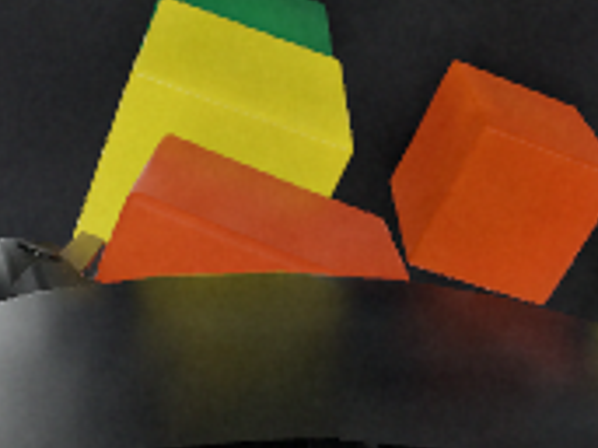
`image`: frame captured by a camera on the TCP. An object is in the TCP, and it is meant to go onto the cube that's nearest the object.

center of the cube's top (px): (205, 205)
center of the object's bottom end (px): (231, 279)
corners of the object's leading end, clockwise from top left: (165, 129), (386, 217), (291, 411), (83, 330)
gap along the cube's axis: 11.5 mm
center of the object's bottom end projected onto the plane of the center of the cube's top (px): (233, 249)
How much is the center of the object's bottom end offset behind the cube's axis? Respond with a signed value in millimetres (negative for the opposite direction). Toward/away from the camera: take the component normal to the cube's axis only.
10.6
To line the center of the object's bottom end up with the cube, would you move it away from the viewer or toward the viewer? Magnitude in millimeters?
10.6 mm toward
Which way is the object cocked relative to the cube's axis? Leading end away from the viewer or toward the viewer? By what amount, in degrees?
15° away
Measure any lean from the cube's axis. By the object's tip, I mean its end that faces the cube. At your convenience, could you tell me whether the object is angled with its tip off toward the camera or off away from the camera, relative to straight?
Away
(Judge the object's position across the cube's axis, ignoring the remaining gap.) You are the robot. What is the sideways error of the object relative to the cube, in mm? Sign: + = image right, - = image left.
+7.3 mm
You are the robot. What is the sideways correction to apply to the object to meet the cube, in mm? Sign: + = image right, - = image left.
-7.3 mm
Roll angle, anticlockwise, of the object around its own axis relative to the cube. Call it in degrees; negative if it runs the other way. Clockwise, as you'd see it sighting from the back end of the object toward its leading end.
-1
